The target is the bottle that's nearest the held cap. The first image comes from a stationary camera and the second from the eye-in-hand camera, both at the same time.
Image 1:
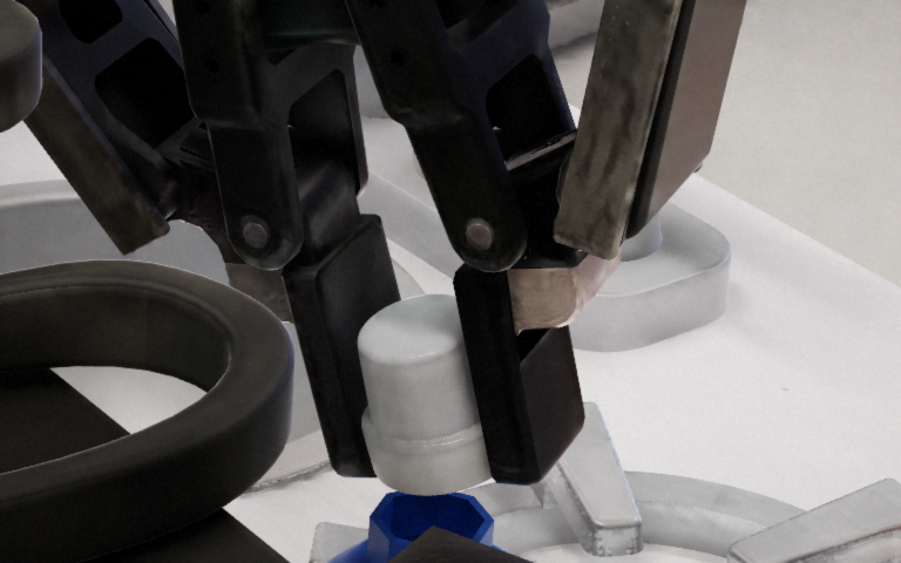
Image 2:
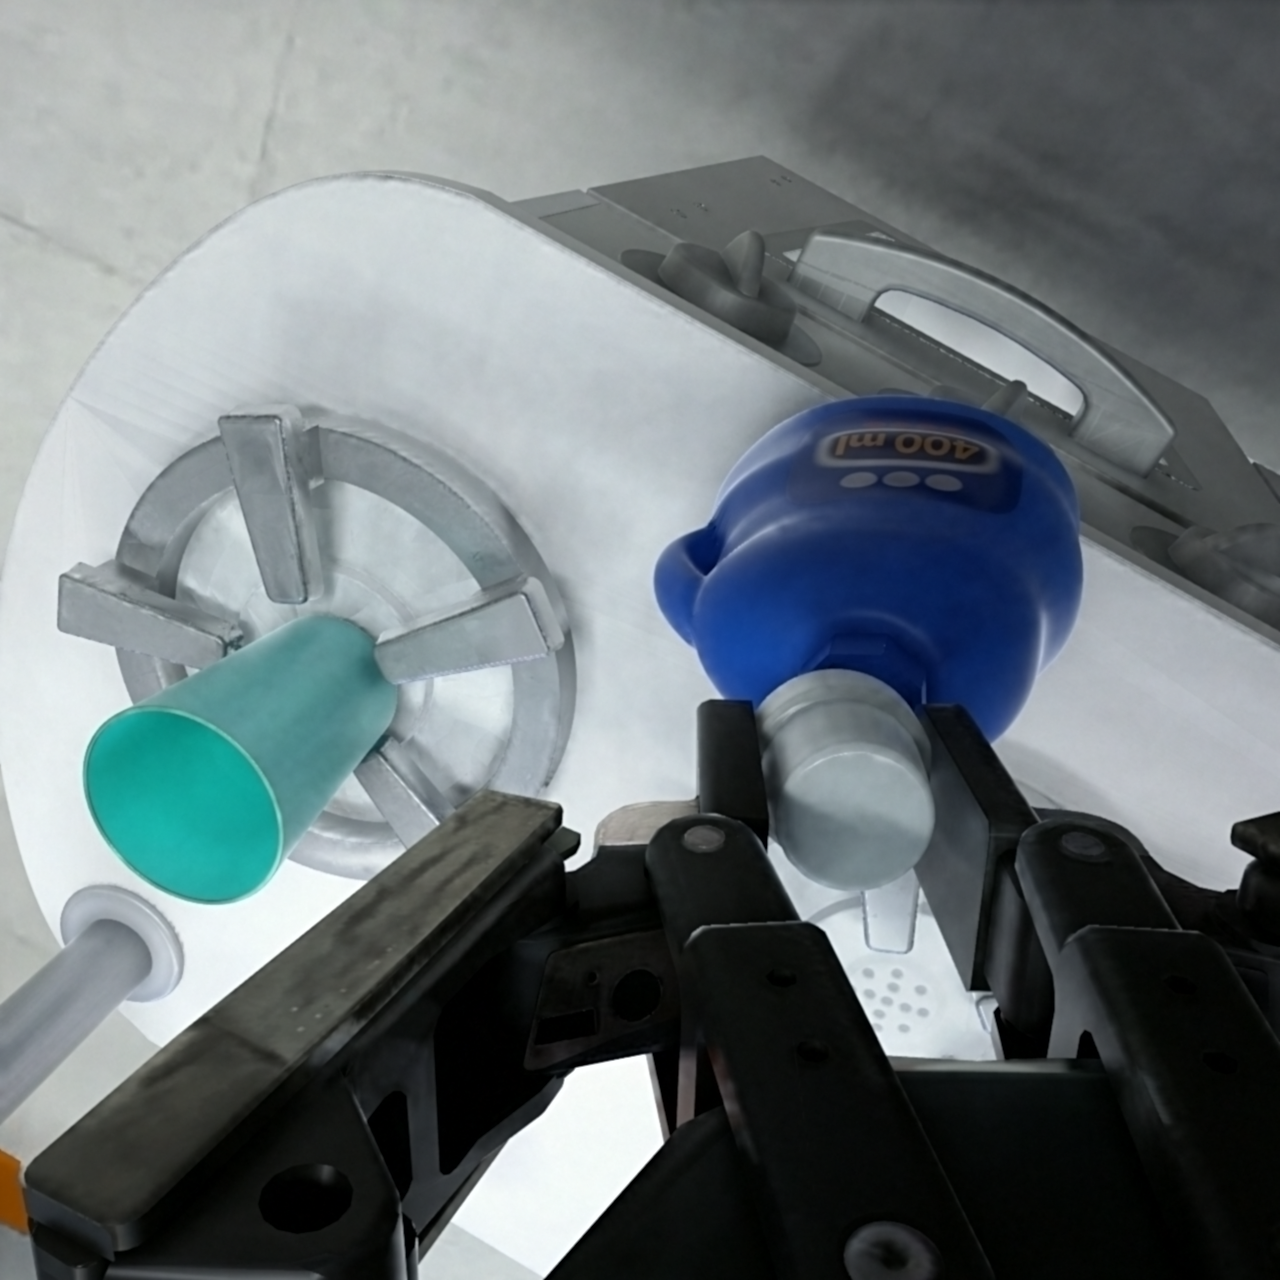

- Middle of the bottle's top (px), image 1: (431, 517)
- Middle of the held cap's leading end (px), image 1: (450, 450)
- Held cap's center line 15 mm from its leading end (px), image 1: (429, 371)
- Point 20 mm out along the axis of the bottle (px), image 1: (438, 409)
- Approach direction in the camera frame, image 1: [-0.06, 0.88, 0.46]
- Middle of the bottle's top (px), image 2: (857, 712)
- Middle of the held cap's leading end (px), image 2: (831, 755)
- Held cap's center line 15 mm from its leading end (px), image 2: (845, 794)
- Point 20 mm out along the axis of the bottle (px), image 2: (841, 778)
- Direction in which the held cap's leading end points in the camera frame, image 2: [0.04, -0.24, 0.97]
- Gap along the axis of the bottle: 13 mm
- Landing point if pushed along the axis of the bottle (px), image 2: (842, 715)
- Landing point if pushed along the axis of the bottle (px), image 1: (445, 519)

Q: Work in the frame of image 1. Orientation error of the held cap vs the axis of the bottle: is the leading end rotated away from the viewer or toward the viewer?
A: Away

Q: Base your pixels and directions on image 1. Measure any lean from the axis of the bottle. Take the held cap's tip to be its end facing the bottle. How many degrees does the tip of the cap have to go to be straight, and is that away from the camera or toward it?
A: 3.6°, toward the camera

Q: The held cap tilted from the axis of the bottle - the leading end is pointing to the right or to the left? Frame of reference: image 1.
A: Right

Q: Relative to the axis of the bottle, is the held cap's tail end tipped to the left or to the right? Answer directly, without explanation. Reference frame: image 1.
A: Left

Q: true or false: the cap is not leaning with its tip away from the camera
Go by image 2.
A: false

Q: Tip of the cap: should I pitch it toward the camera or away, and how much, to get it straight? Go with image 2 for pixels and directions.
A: Toward, 11.7°

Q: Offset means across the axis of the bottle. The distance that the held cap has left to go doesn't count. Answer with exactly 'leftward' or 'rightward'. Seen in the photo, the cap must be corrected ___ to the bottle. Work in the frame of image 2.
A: rightward

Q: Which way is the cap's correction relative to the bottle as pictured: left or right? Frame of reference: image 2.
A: Right
